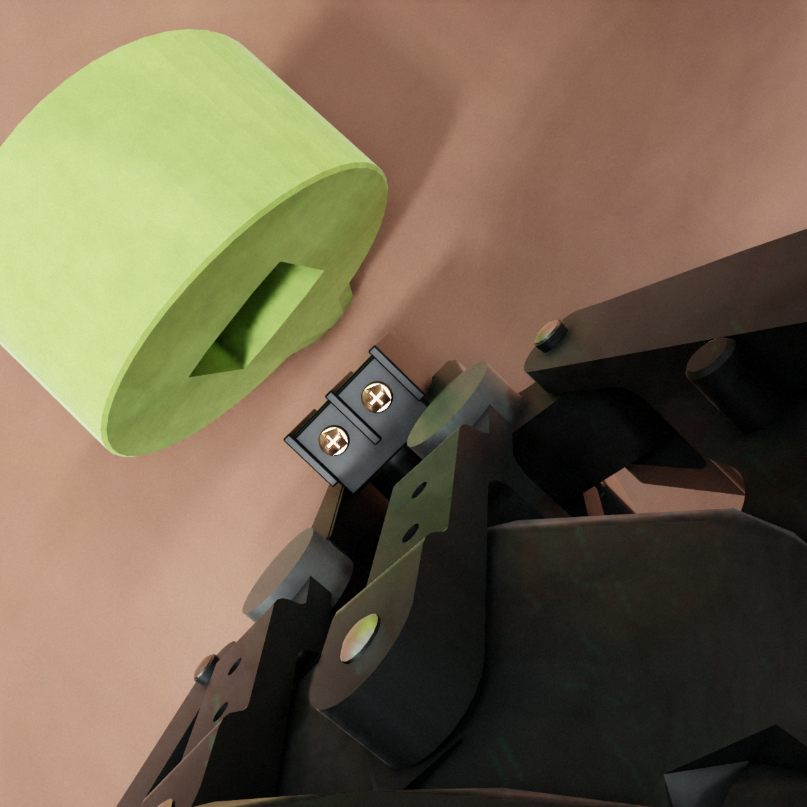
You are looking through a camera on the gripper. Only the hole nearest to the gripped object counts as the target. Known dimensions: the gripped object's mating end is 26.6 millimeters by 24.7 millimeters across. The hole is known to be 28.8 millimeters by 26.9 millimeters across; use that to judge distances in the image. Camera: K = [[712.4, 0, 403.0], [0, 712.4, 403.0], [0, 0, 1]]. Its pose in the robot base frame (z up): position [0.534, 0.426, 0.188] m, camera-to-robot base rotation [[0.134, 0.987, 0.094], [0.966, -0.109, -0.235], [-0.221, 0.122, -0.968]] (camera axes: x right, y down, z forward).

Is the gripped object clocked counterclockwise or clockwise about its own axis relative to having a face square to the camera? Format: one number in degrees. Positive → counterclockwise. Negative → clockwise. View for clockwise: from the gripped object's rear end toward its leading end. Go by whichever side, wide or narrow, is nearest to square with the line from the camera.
15
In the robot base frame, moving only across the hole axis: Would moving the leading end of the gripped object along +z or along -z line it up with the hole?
+z
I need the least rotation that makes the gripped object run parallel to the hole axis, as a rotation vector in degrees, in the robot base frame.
[6, -7, 3]
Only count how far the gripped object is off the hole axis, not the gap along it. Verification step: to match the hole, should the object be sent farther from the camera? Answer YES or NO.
NO
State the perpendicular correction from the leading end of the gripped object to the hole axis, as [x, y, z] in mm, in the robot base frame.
[0.1, -0.1, 5.5]
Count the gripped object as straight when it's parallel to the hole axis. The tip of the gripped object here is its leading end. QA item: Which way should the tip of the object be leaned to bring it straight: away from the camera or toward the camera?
The tip should be leaned 9° away from the camera.
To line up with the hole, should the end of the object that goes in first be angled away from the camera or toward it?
away
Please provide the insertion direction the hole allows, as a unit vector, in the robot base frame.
[-0.76, -0.65, 0.00]
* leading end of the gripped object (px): [338, 382]
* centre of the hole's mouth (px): [260, 320]
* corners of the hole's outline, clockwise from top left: [277, 260], [325, 270], [246, 368], [185, 377]
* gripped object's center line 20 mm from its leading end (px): [407, 448]
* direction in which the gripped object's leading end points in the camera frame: [-0.72, -0.69, -0.08]
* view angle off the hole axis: 73°
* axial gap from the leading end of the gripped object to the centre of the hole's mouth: 19.5 mm
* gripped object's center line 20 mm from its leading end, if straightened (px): [408, 448]
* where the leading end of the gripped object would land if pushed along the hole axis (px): [271, 319]
